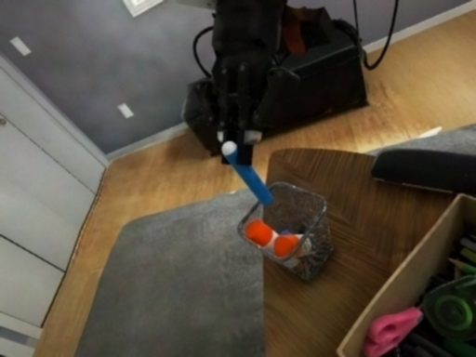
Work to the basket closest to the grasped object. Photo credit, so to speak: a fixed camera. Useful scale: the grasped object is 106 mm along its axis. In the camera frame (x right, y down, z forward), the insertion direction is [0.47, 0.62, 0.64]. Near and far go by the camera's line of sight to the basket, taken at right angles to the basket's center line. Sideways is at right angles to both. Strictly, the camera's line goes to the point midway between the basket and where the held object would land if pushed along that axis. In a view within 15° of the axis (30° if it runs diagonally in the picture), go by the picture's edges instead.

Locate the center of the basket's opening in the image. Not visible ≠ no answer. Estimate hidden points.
(279, 217)
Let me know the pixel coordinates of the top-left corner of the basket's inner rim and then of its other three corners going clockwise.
(275, 181), (327, 202), (283, 261), (235, 230)
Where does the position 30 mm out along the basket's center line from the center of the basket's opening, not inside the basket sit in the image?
(269, 203)
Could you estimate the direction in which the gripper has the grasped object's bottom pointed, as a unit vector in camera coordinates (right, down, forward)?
[0.48, 0.61, 0.63]
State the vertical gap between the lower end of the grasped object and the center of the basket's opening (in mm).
20 mm
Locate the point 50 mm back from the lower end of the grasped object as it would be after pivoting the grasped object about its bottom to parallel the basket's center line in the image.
(249, 176)
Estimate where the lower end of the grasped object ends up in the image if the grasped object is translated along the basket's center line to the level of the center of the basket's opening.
(273, 208)
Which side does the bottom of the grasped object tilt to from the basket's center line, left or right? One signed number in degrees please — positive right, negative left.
1
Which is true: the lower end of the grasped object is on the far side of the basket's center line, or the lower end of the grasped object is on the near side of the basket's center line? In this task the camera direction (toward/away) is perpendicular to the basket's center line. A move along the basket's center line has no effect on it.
Far side
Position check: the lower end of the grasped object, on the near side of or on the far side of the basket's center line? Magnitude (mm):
Far side, 17 mm
